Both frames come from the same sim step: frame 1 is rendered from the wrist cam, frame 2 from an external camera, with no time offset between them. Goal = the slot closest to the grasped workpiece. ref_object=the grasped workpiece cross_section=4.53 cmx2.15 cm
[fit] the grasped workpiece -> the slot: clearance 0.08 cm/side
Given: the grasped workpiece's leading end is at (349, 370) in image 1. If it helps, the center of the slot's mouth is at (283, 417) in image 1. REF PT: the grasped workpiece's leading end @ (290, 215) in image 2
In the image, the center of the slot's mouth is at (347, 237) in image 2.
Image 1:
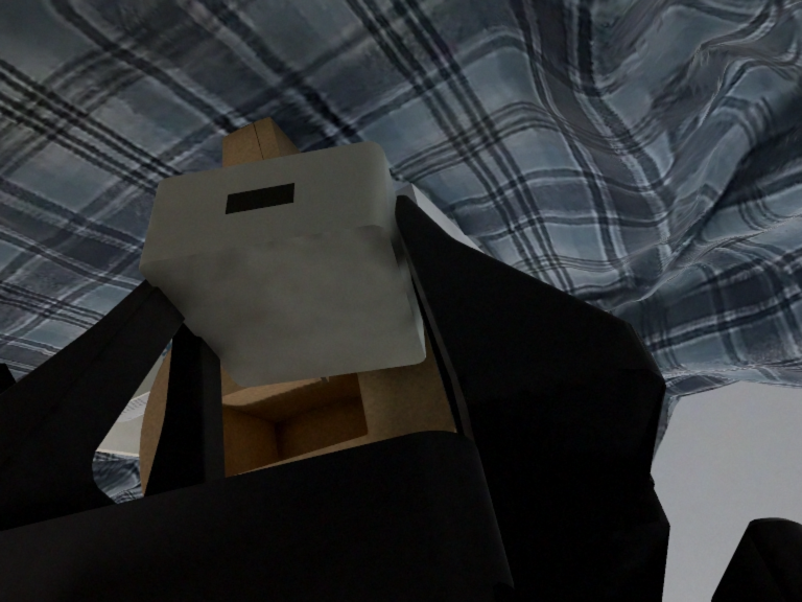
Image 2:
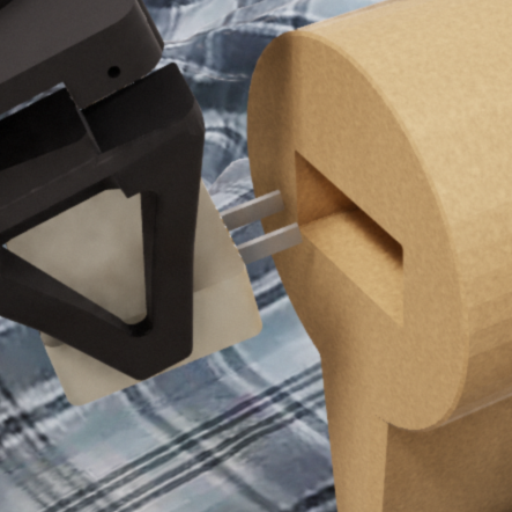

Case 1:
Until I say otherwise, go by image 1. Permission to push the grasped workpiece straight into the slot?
No. Tilt the grasped workpiece's back end 16° down in the image and 3° away from the camera, pivoting on its leading end. Twist it 6° counterclockwise, as seen from its back end. Move the grasped workpiece 18.6 mm down in the image and 13.8 mm away from the camera. Then slide it straight in.
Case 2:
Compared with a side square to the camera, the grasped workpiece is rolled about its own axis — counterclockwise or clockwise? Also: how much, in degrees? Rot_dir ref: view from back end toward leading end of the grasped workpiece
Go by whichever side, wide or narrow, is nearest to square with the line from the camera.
Clockwise, 23°
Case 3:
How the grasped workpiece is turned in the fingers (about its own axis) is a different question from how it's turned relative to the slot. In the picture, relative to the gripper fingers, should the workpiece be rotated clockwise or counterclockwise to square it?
It should be rotated counterclockwise.
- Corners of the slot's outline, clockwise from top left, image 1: (207, 401), (353, 352), (368, 434), (213, 481)
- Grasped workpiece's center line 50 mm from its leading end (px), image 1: (288, 252)
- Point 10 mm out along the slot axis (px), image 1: (263, 410)
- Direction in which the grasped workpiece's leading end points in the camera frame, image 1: [0.18, 0.56, 0.81]
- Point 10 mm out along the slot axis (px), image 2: (310, 251)
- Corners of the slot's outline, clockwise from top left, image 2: (294, 148), (402, 246), (403, 329), (298, 229)
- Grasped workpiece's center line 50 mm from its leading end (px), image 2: (95, 292)
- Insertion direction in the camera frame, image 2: [0.85, -0.35, 0.39]
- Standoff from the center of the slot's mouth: 2.5 mm
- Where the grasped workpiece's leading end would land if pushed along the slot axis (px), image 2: (299, 212)
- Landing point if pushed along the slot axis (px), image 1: (353, 372)
